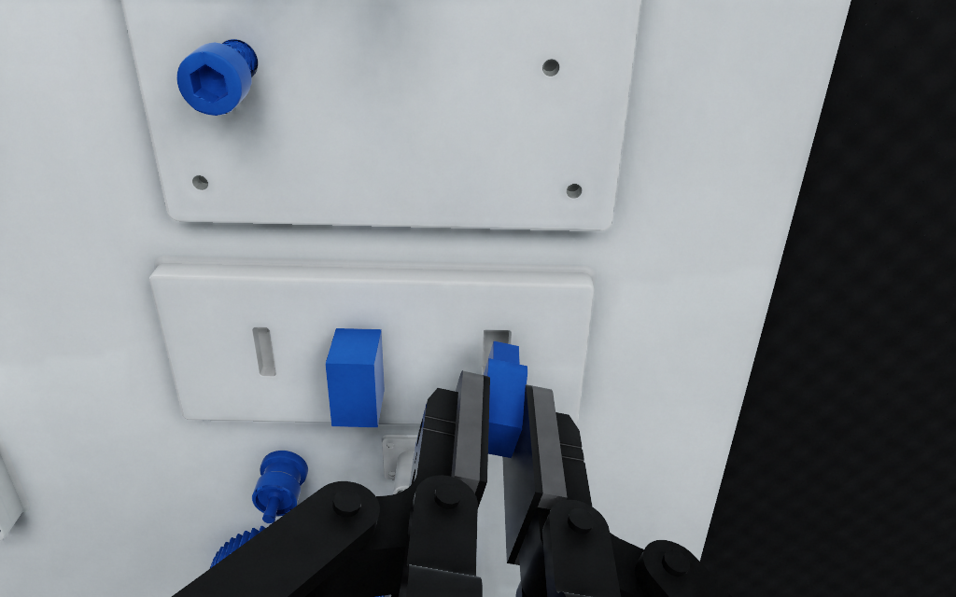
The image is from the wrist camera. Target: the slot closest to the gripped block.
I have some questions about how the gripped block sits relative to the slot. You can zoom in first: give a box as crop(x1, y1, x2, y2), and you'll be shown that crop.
crop(380, 250, 600, 470)
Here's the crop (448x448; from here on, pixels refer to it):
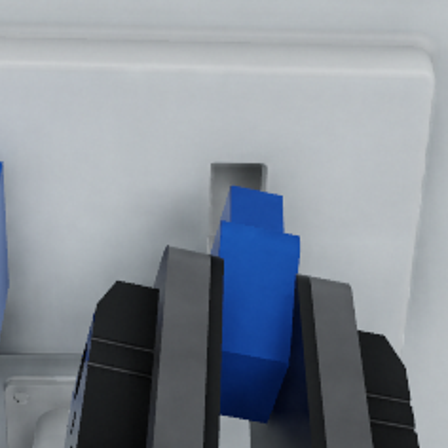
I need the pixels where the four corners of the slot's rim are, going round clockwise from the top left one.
[210, 164], [266, 164], [262, 278], [209, 277]
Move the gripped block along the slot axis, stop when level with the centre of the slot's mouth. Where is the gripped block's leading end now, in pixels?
[237, 193]
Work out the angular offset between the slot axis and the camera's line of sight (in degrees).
37 deg
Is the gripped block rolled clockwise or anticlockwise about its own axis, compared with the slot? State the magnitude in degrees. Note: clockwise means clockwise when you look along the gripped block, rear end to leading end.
Clockwise, 13 deg
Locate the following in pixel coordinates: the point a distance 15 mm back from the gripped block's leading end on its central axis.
[239, 324]
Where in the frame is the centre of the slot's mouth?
[237, 222]
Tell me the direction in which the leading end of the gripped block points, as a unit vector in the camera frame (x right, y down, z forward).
[0.02, -0.54, 0.84]
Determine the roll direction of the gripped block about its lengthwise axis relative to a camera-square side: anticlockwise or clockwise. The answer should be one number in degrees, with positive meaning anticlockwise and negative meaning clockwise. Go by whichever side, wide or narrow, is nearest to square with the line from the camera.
-14
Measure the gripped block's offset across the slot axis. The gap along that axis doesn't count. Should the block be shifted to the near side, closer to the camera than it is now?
No
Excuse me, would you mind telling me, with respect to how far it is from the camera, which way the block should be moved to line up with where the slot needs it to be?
Farther from the camera
